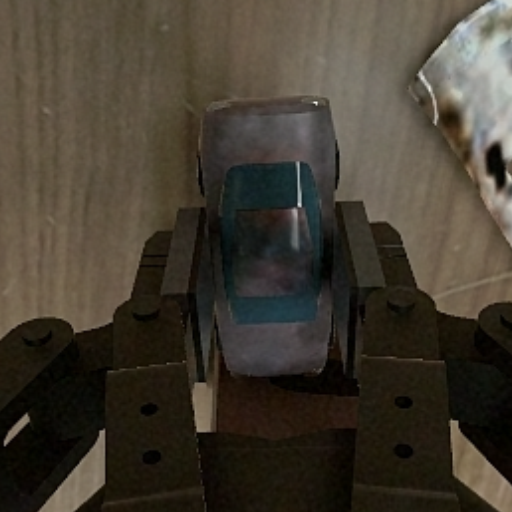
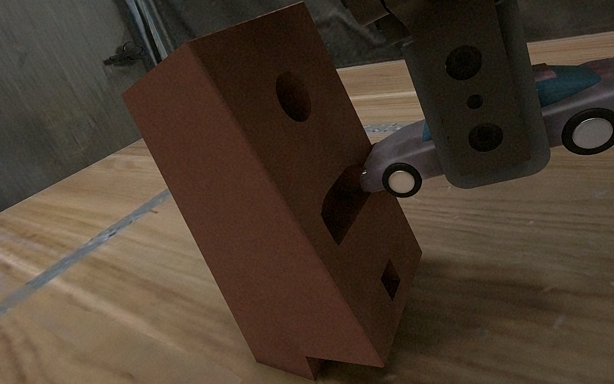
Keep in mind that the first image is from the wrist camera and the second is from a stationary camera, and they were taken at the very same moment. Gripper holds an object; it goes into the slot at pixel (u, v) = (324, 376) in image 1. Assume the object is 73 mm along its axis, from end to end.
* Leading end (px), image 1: (276, 373)
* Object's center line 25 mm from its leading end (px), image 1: (273, 295)
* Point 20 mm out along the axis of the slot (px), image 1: (338, 318)
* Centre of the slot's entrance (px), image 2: (347, 197)
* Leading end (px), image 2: (364, 169)
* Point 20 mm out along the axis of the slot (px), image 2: (408, 185)
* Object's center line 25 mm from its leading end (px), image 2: (441, 146)
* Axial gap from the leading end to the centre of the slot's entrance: 2 mm
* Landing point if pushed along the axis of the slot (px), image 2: (359, 170)
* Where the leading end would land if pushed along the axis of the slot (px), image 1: (275, 378)
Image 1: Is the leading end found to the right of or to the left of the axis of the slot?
Left
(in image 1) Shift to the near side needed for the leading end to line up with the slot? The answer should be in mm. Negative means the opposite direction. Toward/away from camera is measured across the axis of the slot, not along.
-5
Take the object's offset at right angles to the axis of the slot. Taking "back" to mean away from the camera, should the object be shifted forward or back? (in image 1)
back
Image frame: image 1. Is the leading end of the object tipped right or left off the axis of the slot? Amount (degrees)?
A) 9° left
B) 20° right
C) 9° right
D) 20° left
C
